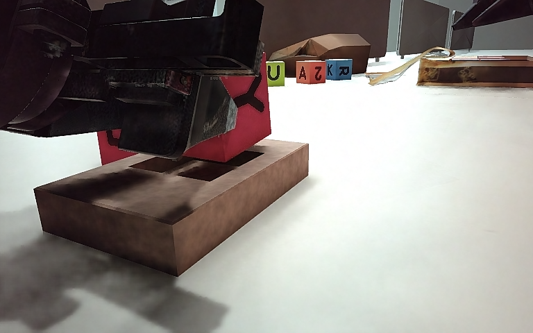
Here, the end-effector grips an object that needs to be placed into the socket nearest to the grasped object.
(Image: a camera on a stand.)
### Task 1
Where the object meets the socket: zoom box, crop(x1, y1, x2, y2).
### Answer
crop(70, 0, 370, 300)
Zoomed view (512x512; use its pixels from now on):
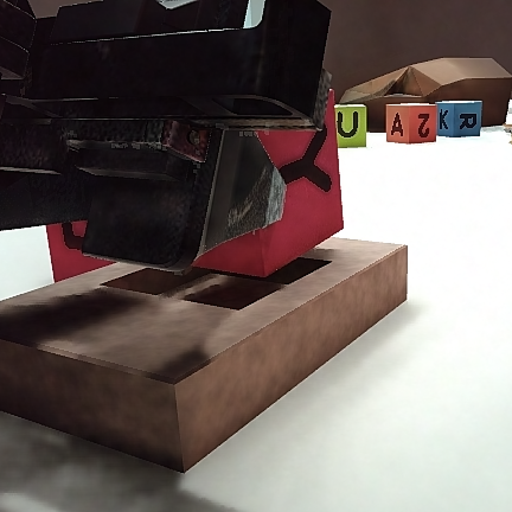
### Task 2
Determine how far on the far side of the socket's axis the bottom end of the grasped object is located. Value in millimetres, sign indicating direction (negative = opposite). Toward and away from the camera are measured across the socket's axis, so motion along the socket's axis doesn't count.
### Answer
15.4
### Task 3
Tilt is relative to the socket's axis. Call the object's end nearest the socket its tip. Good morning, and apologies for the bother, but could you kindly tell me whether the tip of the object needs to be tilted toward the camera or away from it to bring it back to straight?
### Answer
Toward
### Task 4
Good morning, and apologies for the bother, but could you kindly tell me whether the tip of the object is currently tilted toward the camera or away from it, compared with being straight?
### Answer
Away
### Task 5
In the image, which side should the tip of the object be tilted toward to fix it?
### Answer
Left
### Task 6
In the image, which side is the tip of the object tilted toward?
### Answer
Right
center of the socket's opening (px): (221, 272)
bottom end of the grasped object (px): (249, 243)
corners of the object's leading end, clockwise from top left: (147, 259), (237, 217), (345, 229), (265, 278)
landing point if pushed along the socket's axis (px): (250, 258)
